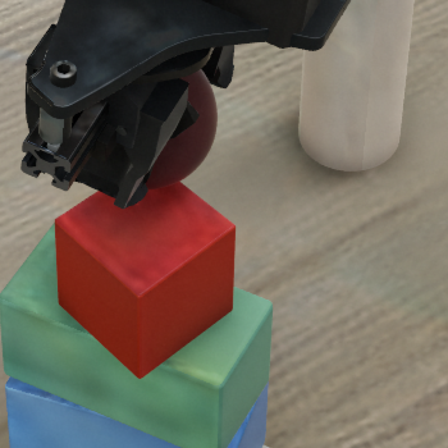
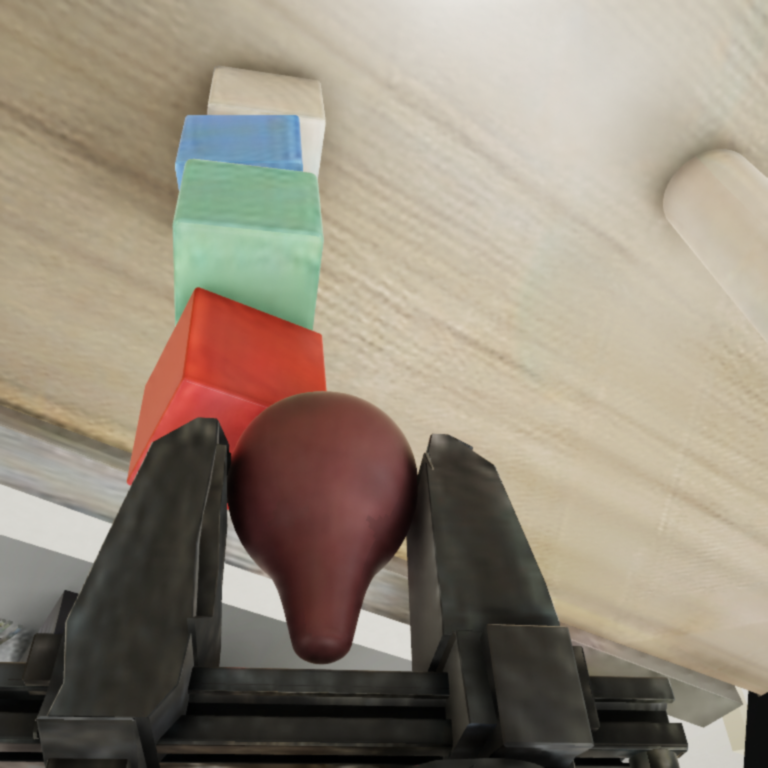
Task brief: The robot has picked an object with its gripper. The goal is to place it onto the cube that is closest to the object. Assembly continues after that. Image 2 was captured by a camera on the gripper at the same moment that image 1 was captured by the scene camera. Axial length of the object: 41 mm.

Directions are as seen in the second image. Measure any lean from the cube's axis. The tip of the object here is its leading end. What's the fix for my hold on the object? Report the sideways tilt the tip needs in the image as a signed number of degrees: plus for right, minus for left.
-3.1°

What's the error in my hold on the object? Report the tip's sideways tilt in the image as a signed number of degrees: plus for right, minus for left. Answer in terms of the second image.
3.1°

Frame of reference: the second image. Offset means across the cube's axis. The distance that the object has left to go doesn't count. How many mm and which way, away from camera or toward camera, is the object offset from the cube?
7.5 mm toward the camera.

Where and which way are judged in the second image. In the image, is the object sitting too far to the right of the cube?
Yes

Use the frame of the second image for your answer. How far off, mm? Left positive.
-17.5 mm

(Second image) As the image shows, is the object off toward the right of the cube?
Yes
